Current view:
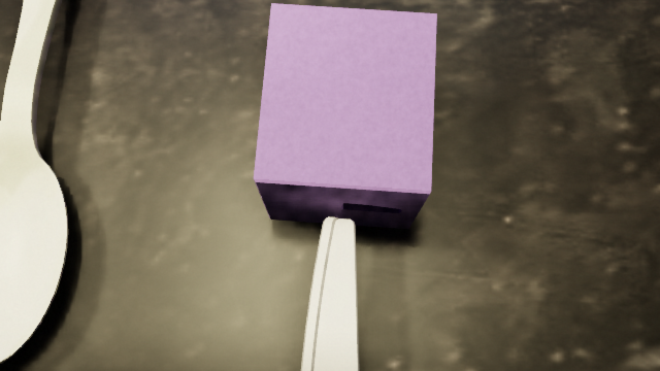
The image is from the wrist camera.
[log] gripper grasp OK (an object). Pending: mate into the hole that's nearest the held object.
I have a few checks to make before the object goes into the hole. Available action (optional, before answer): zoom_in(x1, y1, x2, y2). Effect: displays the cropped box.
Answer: zoom_in(230, 111, 490, 371)
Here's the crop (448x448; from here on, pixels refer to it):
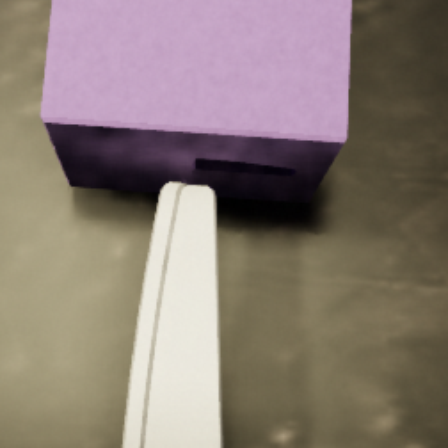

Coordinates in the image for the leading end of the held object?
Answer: (188, 185)

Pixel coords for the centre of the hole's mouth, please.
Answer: (244, 167)

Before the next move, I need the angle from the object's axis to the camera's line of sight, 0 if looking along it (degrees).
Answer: 78°

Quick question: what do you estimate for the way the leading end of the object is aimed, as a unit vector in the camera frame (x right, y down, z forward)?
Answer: [0.07, -0.96, 0.26]

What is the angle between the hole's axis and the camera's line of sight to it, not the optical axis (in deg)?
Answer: 77°

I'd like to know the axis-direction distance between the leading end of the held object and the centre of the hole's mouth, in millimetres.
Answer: 3 mm

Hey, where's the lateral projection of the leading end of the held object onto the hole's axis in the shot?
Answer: (243, 187)

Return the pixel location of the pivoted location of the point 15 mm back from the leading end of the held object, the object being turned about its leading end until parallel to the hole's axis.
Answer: (180, 302)

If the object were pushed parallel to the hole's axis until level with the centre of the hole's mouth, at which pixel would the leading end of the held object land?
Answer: (189, 166)

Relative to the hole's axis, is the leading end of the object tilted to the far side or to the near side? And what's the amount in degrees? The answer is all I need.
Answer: far side, 1°

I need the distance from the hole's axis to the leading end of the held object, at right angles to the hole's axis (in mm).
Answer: 7 mm
